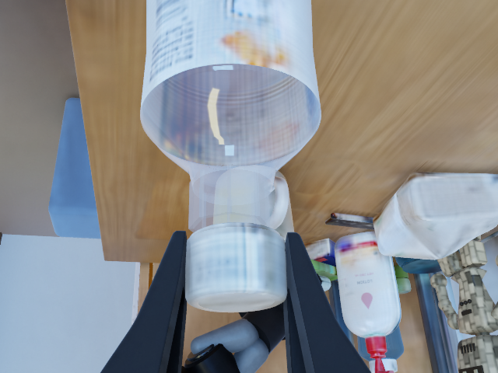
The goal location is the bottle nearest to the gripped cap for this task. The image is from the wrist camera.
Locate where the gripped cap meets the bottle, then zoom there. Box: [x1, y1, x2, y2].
[150, 160, 320, 330]
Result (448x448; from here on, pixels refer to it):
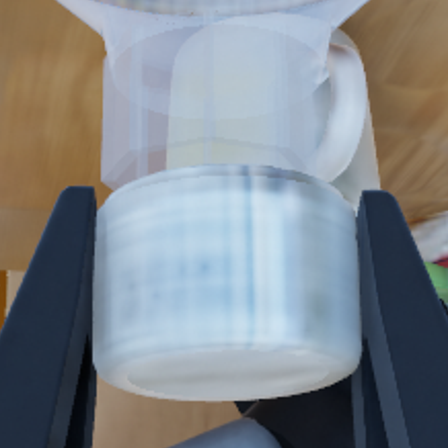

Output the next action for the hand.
Move the gripped cap 0.2 cm left and 0.2 cm towards the camera. Then slide it straight on.

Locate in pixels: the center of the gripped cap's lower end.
[224, 204]

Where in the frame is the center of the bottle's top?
[209, 179]

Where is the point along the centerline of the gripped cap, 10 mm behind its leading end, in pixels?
[226, 290]

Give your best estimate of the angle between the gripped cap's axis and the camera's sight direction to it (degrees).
70

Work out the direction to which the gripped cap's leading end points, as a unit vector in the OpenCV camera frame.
[-0.03, -0.90, 0.44]

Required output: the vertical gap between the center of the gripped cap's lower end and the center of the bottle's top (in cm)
0.2

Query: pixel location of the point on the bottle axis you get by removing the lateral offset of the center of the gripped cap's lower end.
[209, 199]

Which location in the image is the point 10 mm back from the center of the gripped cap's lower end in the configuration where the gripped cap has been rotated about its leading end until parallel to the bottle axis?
[226, 290]

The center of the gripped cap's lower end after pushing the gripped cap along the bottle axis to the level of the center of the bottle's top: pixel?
[224, 185]
